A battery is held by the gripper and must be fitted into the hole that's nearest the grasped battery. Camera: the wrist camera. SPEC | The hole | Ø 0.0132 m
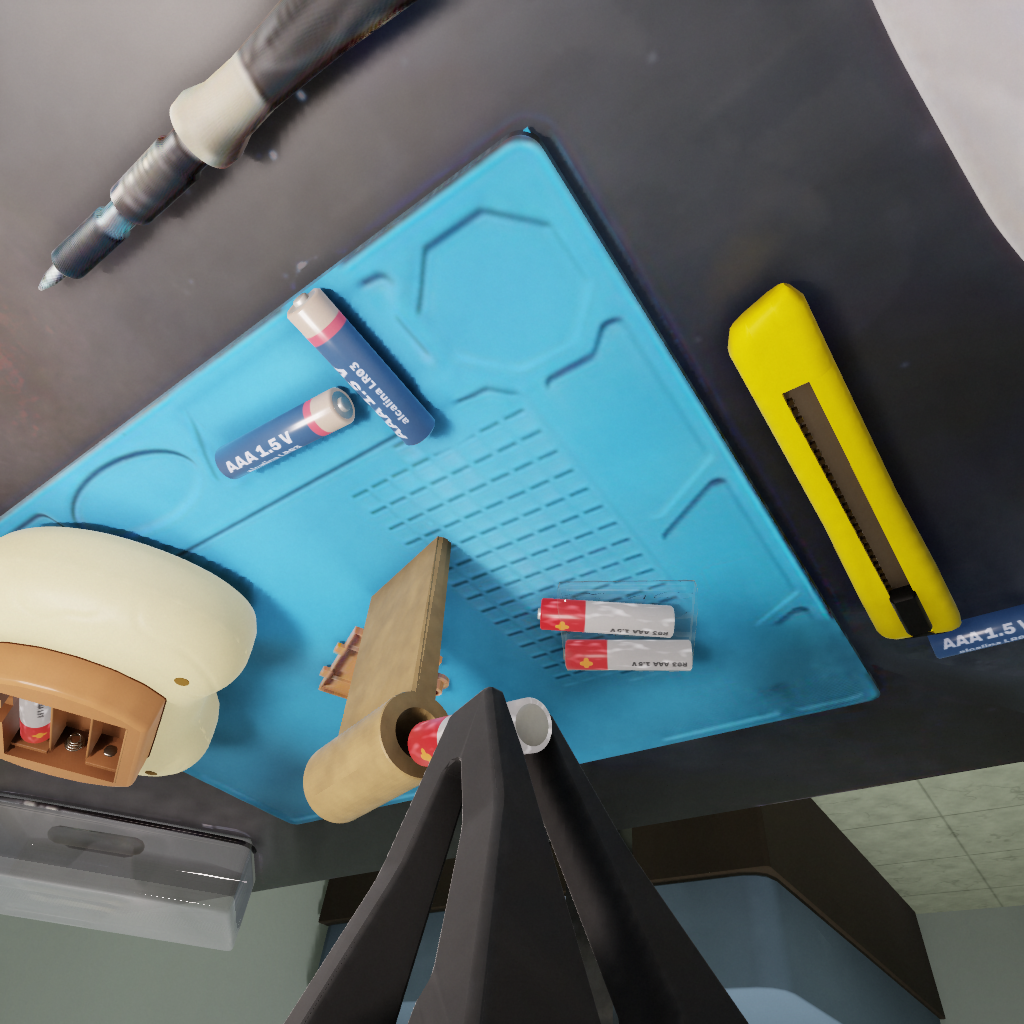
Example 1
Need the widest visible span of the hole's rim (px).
55

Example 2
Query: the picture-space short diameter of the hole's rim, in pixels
44

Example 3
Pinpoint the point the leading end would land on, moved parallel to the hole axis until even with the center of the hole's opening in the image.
(416,748)

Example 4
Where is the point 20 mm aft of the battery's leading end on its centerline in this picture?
(467,736)

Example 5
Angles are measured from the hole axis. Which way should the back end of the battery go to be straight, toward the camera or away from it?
Away from the camera, by 10°.

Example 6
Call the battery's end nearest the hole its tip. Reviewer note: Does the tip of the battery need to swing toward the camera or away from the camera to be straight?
The tip needs to swing 10° toward the camera.

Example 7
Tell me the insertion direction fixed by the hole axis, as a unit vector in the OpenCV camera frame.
[-0.61, 0.52, 0.60]

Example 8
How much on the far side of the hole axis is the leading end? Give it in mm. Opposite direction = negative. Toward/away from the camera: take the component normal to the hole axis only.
-2.6

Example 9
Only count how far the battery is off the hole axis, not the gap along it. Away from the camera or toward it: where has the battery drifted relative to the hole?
Toward it

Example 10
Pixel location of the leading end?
(424,744)

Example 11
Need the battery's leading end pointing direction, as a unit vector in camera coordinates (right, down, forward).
[-0.57, 0.34, 0.75]

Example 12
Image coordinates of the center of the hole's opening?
(418,733)

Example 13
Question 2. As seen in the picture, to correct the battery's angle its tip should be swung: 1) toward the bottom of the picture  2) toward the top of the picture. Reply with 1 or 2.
1

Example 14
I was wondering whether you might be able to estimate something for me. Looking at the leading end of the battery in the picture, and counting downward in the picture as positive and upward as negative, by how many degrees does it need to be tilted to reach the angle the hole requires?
+9°
